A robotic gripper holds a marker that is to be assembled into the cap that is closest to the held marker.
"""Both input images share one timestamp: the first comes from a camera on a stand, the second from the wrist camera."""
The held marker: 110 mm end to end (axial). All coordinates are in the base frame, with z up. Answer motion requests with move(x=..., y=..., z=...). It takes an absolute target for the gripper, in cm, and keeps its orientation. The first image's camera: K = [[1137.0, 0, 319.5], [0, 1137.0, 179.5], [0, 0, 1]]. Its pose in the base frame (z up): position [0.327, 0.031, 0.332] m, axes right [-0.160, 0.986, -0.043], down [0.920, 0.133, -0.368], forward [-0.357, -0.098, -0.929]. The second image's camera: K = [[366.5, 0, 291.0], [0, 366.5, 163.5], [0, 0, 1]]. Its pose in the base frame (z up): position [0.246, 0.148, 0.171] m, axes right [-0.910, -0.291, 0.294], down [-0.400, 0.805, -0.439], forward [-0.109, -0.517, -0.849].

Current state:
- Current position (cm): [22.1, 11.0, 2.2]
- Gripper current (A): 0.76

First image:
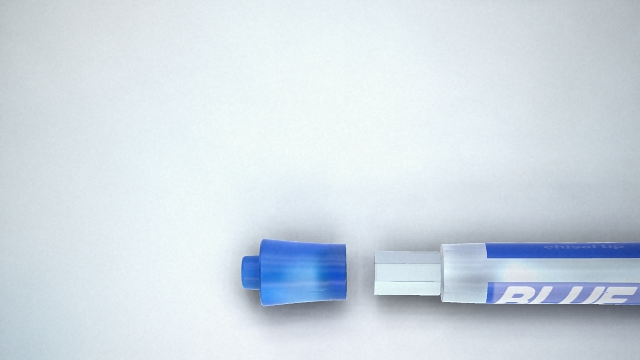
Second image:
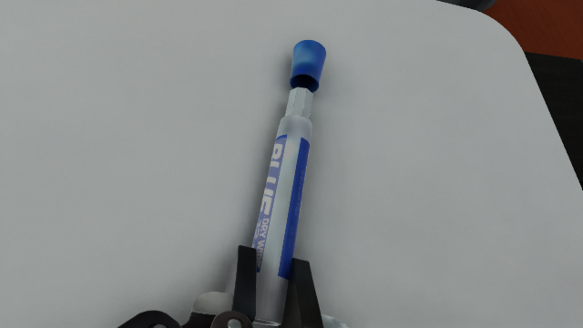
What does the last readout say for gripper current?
0.76 A

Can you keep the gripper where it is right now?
move(x=22.1, y=11.0, z=2.2)
